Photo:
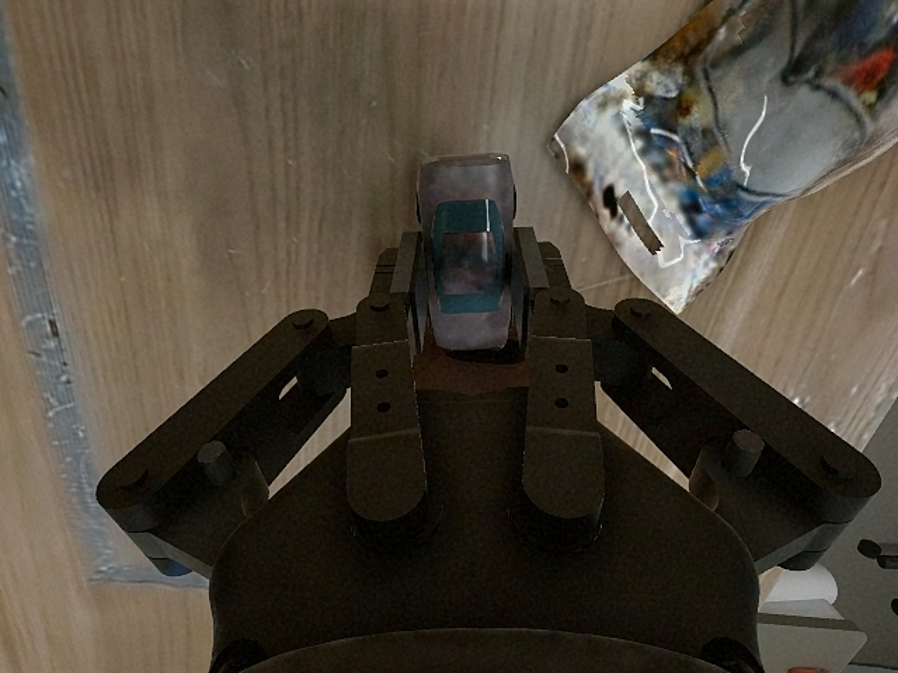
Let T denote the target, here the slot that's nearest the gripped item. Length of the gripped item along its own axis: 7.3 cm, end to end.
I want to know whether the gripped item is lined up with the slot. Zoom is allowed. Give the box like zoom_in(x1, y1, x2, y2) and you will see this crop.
zoom_in(330, 70, 680, 420)
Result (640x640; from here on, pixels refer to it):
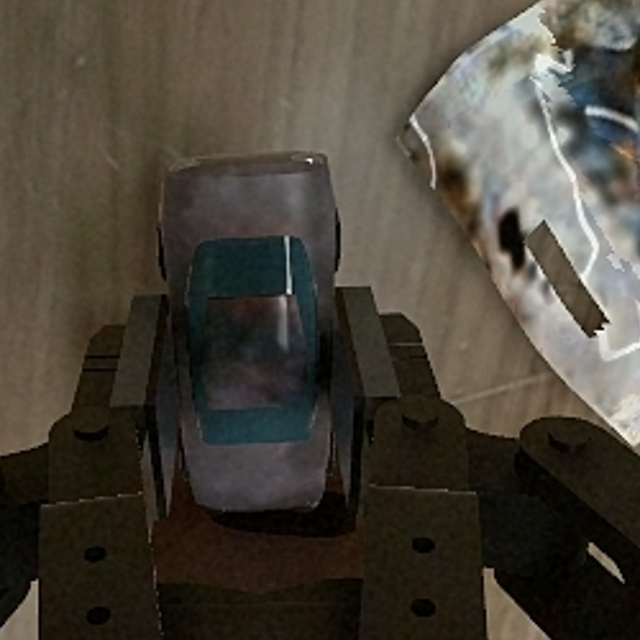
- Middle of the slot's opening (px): [282, 511]
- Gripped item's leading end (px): [259, 508]
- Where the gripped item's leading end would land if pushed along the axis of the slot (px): [258, 514]
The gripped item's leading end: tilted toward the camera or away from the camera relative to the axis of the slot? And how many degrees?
0 deg
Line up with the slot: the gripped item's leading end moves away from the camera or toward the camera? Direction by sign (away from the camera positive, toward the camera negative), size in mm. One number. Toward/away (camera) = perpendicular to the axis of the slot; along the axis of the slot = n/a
+2
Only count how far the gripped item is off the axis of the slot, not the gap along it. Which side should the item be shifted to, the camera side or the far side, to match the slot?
The far side, 2 mm.
